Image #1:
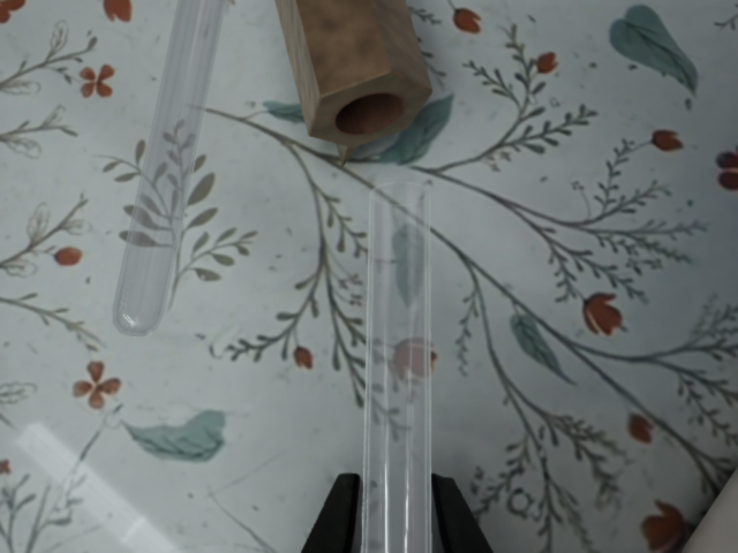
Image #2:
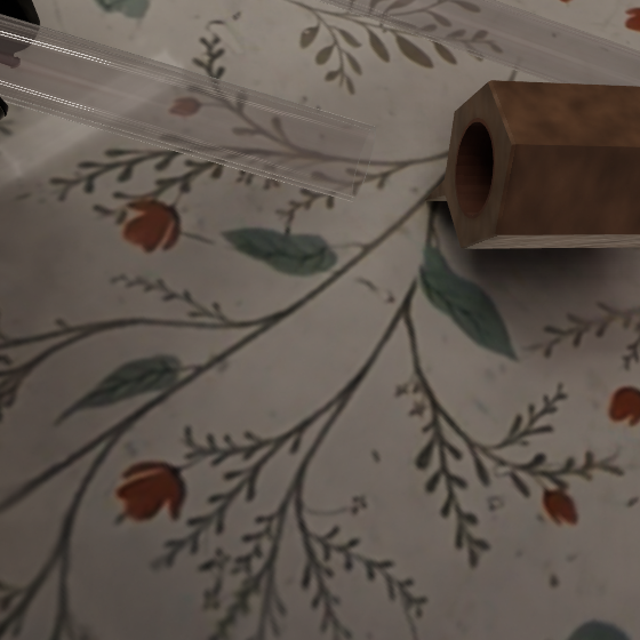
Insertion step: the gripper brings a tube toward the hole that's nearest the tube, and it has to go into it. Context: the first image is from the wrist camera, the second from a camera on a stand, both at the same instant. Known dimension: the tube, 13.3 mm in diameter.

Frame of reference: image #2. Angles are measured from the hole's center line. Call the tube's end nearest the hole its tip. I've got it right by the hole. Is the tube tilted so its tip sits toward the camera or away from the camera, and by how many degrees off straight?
Tip toward the camera, 6°
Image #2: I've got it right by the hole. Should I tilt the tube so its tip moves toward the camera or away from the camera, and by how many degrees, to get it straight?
Tip away from the camera, 6°
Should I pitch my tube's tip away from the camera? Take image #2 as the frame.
Yes.
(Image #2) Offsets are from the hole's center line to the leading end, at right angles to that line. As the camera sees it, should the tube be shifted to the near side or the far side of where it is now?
the far side
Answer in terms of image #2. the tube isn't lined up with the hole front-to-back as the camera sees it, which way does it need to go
back, away from the camera
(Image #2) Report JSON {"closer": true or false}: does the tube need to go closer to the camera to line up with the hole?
{"closer": false}
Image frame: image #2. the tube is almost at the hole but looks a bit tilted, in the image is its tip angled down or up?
its tip is angled down.
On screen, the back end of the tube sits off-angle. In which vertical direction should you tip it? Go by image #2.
Down
